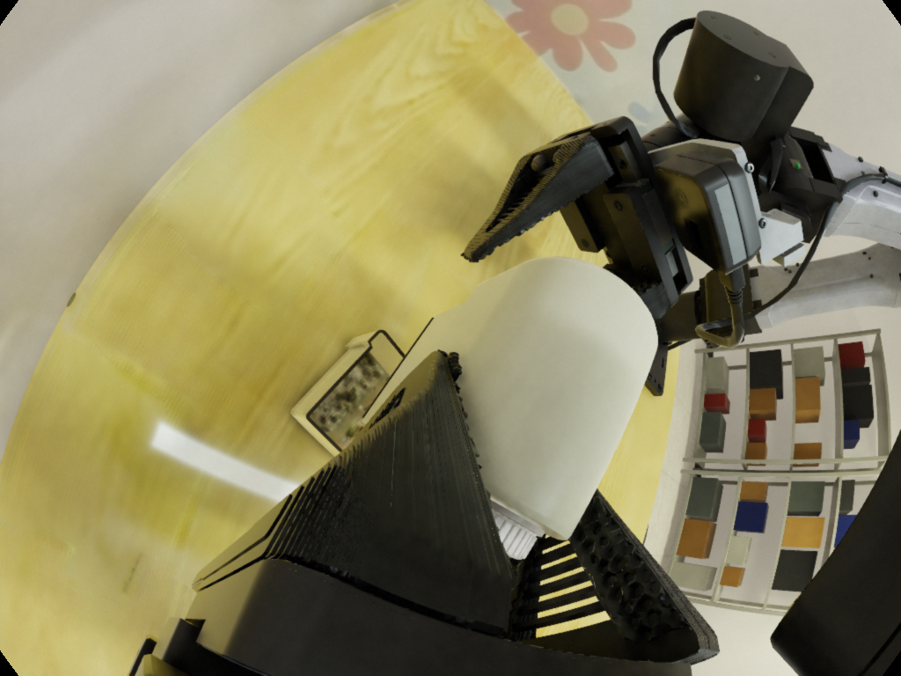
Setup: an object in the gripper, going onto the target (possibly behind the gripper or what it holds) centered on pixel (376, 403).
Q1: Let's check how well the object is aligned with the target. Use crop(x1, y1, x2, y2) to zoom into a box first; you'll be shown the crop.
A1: crop(170, 70, 710, 610)
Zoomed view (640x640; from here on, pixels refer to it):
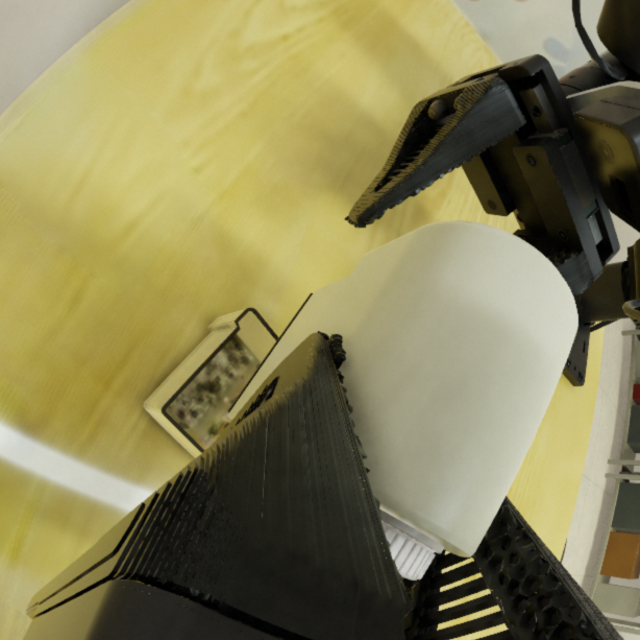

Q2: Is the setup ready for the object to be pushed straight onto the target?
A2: No. Swing the object's rear end 13 deg farther from the camera, pivoting on its leading end. Twist it 9 deg clockwise, as seen from its rear end. Move the object 2.7 mm down in the image and 8.8 mm closer to the camera. Then push it straight on.
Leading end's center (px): (327, 395)
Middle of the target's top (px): (244, 395)
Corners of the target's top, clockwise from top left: (252, 302), (319, 385), (239, 487), (153, 406)
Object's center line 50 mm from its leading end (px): (417, 403)
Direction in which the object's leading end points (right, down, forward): [-0.42, 0.12, 0.90]
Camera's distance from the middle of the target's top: 17.8 cm
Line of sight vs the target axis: 27 deg
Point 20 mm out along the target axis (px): (270, 398)
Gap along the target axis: 41.8 mm
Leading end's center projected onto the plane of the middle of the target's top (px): (264, 390)
